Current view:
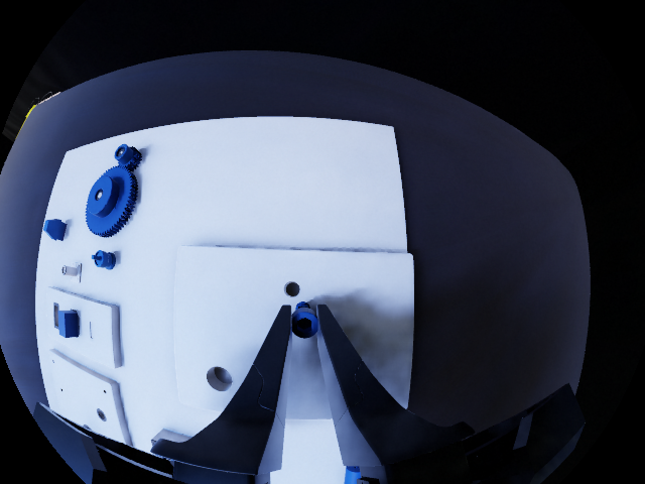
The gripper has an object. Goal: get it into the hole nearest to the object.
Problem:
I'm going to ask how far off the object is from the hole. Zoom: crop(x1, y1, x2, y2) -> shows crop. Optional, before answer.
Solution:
crop(260, 250, 370, 360)
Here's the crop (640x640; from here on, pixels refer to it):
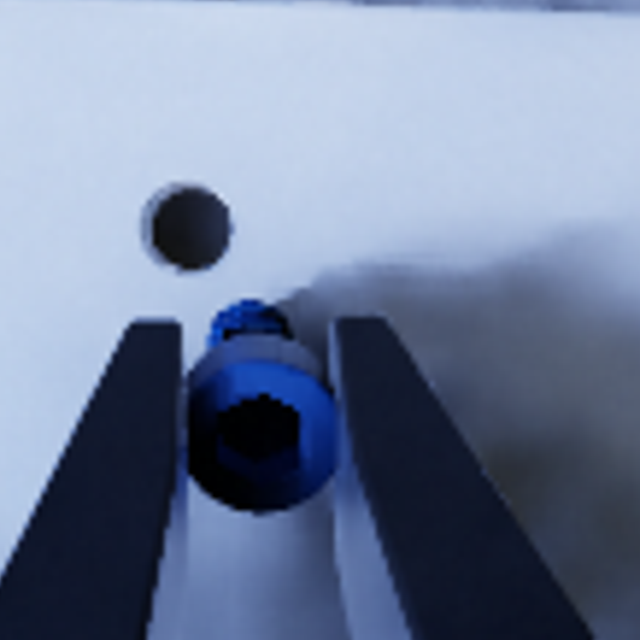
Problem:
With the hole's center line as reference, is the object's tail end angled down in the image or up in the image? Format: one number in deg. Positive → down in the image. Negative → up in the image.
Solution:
+12
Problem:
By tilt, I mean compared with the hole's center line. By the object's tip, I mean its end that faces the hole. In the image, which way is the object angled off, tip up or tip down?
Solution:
Tip up
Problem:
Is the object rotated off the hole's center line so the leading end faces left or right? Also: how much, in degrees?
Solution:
1° left
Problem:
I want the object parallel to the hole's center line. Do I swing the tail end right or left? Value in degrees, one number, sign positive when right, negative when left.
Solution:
-1
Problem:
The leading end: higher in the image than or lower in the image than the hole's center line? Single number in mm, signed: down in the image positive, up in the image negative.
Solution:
+10.5
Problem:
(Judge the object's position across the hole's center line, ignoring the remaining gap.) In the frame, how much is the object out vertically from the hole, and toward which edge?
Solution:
10.5 mm, toward the bottom edge
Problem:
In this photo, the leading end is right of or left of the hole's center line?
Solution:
Right
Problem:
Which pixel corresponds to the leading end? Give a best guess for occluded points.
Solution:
(250, 338)
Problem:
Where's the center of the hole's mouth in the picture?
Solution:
(186, 227)
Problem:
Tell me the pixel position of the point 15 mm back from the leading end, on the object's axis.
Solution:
(255, 386)
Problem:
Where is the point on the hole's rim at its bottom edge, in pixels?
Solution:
(186, 273)
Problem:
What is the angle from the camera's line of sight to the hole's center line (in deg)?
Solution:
2
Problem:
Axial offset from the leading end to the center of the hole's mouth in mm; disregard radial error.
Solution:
Unclear when looking along the axis: about 0 to 8 mm. A side view would help.
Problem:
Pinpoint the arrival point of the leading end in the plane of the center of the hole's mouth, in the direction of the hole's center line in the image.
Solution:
(250, 335)
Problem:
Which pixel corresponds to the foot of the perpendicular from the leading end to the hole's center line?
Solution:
(185, 227)
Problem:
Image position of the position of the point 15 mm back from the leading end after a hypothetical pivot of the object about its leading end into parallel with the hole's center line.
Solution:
(250, 351)
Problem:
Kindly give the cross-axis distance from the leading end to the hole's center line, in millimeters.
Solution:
12.2
